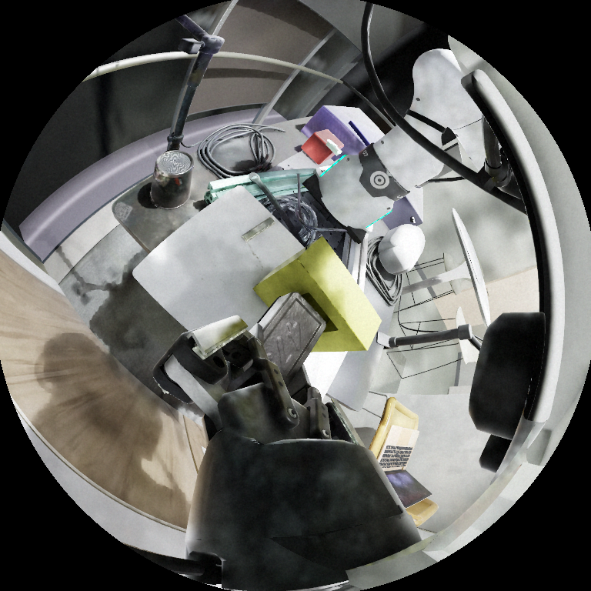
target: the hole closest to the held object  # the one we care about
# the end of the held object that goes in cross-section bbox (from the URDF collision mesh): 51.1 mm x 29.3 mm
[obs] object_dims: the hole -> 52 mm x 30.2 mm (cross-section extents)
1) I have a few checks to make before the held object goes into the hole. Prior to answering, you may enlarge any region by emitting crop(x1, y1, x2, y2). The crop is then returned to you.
crop(240, 250, 360, 370)
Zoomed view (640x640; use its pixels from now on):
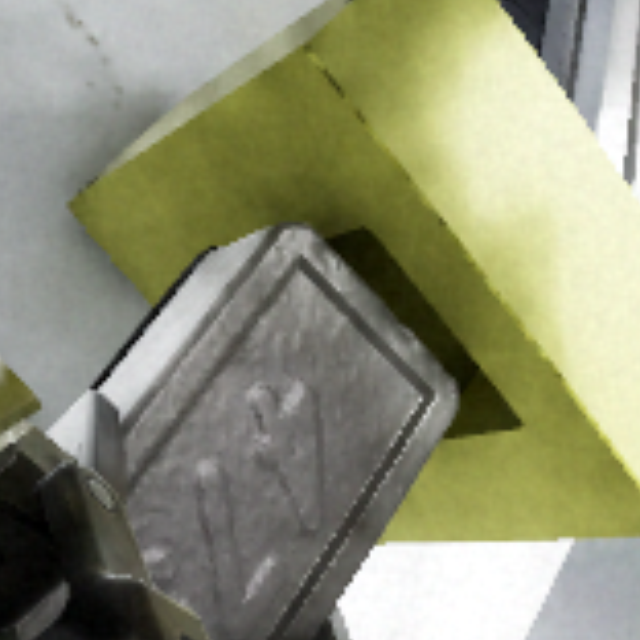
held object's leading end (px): (341, 309)
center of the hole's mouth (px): (398, 341)
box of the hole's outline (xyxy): [272, 220, 528, 442]
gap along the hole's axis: 3.8 mm
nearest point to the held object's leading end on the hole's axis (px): (388, 355)
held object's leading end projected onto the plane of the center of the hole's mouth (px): (352, 296)
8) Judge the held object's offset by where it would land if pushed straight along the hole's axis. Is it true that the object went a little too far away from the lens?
No
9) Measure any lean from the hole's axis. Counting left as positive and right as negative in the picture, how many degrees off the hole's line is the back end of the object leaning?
-4°
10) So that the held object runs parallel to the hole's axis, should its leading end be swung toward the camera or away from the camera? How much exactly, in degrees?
away, 3 deg
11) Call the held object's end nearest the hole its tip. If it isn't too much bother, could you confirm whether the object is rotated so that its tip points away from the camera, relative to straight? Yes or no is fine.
No
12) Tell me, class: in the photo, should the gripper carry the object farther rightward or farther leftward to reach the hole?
It should carry it farther rightward.
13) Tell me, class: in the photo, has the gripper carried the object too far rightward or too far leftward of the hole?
It has carried it too far leftward.
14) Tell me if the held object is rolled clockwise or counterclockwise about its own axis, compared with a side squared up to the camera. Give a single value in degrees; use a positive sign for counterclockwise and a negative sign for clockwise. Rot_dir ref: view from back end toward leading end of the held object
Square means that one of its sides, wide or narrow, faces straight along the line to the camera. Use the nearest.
-22
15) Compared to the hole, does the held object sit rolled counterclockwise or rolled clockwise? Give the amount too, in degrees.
0 deg
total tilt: 5 deg
